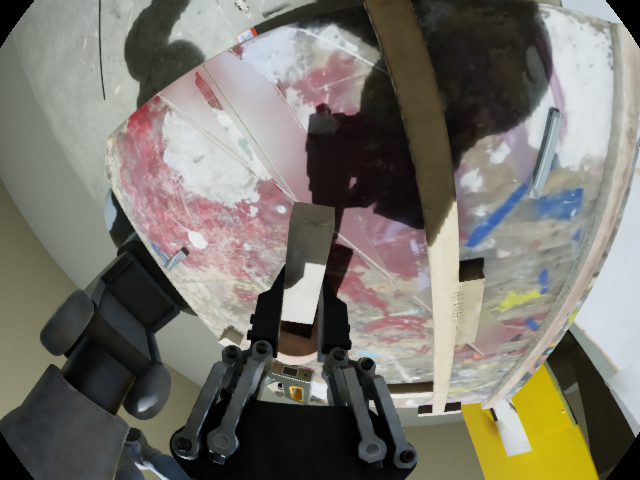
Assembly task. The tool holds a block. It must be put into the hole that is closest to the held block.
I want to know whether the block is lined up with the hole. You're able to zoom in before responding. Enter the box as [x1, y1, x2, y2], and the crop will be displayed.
[240, 240, 380, 380]
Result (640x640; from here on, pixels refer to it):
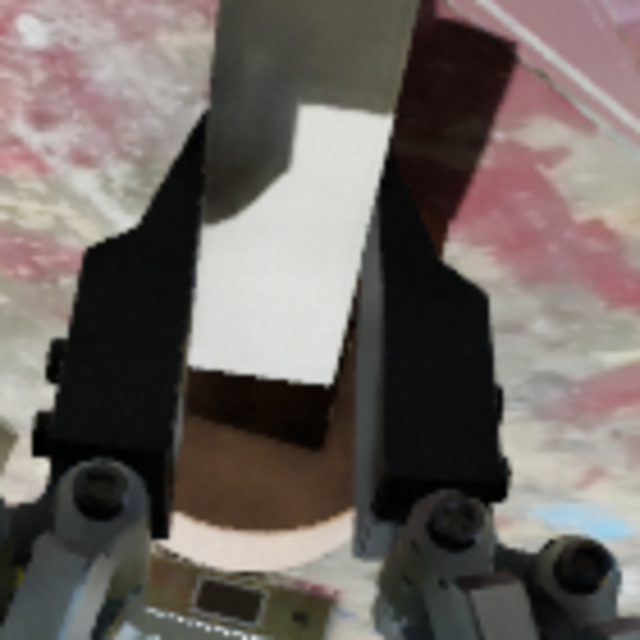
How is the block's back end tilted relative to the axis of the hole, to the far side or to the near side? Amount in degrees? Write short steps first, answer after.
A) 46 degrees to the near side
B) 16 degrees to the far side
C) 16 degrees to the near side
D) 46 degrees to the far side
If it were straight, the block would be seen about 21° from end-on
It's seen about 37° from end-on
Its back end leans 37 - 21 = 16° to the far side, so its leading end points to the near side
Answer: B
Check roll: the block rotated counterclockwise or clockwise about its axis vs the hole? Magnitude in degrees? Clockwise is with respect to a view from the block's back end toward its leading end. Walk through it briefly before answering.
Across its leading end, its midline runs from [196, 319] to [335, 338]
Matched to the hole, that would run from [198, 310] to [334, 347]
So it's rolled about 9° counterclockwise
Answer: 9 degrees counterclockwise
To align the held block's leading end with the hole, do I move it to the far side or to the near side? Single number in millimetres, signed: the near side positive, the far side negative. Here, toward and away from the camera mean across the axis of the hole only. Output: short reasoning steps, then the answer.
Leading end at [266, 329], hole at [258, 362]
Gap along the axis ≈ 4.1 mm
Pushed straight in, it lands at [264, 338]
Its miss has a component of 25.5 px to the far side
Scale that way ≈ 5.7 px/mm
Offset = 25.5 / 5.7 = 4.5 mm
Answer: +4.5
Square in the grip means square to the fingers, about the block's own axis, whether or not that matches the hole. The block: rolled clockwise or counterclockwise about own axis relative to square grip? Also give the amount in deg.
3 degrees clockwise
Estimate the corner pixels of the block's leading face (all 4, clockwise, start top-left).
[204, 274], [339, 293], [332, 386], [188, 366]
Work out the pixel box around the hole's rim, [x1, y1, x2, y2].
[155, 276, 357, 452]
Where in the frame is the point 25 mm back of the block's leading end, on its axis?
[281, 226]
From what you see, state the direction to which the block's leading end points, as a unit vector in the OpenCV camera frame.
[-0.15, 0.79, 0.59]
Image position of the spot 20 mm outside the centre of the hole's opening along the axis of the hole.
[265, 317]
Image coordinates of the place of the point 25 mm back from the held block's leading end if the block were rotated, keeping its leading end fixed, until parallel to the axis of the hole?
[276, 265]
